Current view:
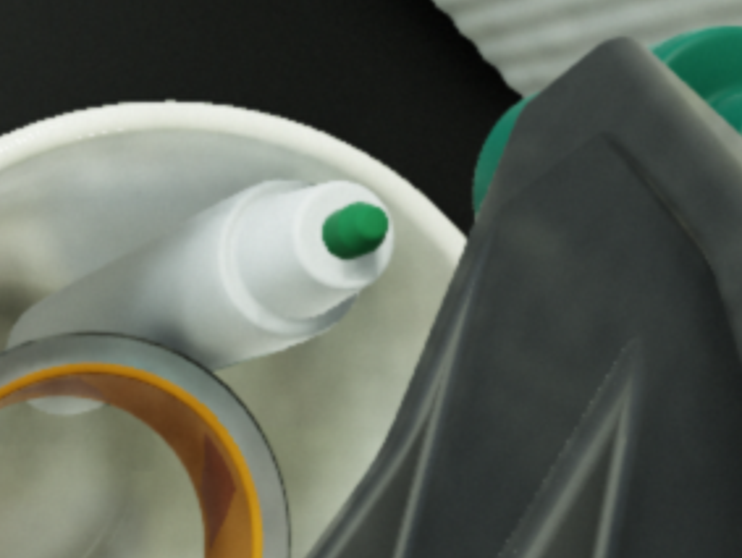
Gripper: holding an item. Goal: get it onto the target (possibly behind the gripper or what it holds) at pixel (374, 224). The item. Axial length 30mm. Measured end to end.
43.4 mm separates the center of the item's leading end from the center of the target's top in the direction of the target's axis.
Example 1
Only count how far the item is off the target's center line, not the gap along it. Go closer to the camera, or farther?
Farther.
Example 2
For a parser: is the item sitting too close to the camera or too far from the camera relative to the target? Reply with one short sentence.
It is too close to the camera.
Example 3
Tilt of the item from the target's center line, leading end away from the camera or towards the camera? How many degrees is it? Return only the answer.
0 degrees
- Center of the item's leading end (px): x=572, y=198
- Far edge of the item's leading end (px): x=667, y=182
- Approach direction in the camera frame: [-0.47, 0.16, 0.87]
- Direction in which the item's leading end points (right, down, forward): [-0.46, 0.18, 0.87]
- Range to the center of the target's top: 17.9 cm
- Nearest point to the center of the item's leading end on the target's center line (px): x=590, y=185
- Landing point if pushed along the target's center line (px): x=358, y=234
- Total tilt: 1 degree
